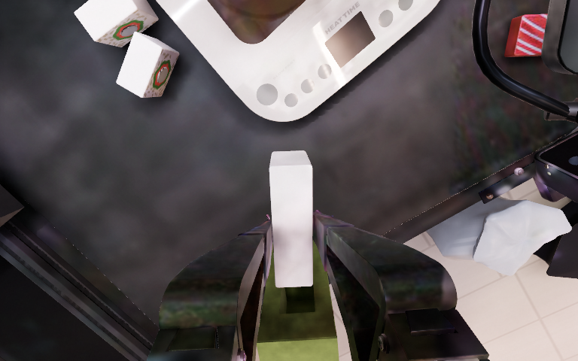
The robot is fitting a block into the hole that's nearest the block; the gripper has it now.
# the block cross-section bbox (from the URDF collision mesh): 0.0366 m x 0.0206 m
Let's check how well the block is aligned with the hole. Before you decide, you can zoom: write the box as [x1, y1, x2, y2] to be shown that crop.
[110, 51, 420, 361]
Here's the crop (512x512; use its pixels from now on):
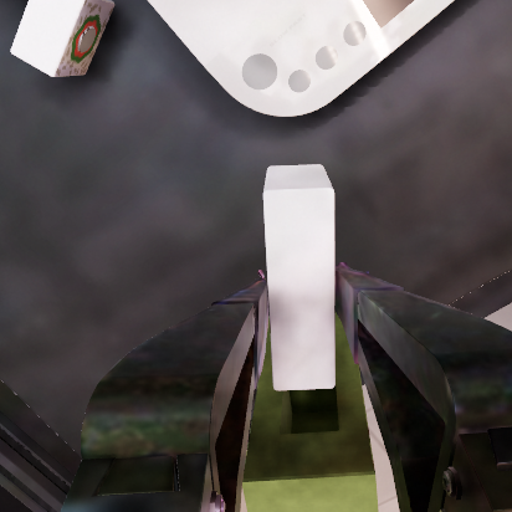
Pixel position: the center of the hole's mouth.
[309, 395]
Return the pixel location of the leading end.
[302, 357]
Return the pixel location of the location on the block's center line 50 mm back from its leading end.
[298, 229]
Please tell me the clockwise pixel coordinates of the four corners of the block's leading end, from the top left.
[275, 331], [325, 329], [335, 389], [273, 391]
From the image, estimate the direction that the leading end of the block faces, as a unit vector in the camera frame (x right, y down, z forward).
[0.03, 0.96, 0.29]
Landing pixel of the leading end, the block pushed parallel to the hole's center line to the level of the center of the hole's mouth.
[308, 405]
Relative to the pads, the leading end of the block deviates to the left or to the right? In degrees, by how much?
right, 1 degree
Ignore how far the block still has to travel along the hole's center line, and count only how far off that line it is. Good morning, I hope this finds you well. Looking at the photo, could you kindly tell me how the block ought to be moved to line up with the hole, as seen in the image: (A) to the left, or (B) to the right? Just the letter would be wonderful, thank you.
B
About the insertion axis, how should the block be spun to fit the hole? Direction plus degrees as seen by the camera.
CW 4°
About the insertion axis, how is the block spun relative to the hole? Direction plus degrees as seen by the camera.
CCW 4°
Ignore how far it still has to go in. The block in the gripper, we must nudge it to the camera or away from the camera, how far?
Away from the camera, 5.5 mm.
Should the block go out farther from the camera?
Yes
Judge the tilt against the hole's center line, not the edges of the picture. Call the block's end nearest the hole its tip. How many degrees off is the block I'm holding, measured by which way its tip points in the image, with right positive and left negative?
-5°
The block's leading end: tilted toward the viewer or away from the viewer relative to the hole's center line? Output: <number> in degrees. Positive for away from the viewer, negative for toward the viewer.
-2
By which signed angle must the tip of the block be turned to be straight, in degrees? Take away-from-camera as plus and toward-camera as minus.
+2°
